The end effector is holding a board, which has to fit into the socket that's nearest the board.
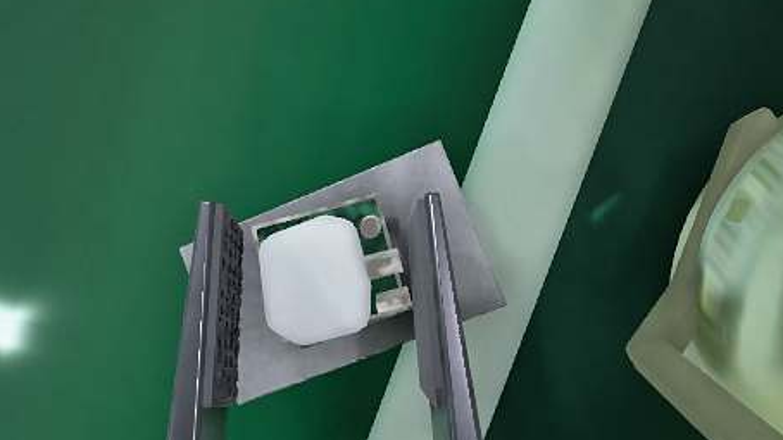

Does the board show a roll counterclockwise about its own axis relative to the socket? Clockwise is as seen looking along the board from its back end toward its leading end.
no

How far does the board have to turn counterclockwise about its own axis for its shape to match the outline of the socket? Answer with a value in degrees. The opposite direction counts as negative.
+7

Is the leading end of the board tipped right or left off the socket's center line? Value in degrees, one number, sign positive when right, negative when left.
-6

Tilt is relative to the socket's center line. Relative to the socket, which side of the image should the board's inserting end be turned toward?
Right

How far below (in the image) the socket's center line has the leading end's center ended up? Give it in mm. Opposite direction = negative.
-2.9

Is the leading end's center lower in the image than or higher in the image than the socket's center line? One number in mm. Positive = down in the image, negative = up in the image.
-2.9

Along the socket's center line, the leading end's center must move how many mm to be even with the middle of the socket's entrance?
Hard to tell from nearly end-on: about 0 to 16 mm. A look from the side would help.
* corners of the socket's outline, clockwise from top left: (258, 241), (377, 192), (422, 304), (300, 350)

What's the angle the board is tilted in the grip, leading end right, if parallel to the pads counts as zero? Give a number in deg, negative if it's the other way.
+5
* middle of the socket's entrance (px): (338, 272)
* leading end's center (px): (332, 266)
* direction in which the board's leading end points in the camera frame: [0.00, -0.05, 1.00]

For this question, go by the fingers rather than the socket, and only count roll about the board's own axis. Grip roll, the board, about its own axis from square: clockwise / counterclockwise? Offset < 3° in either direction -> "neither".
counterclockwise
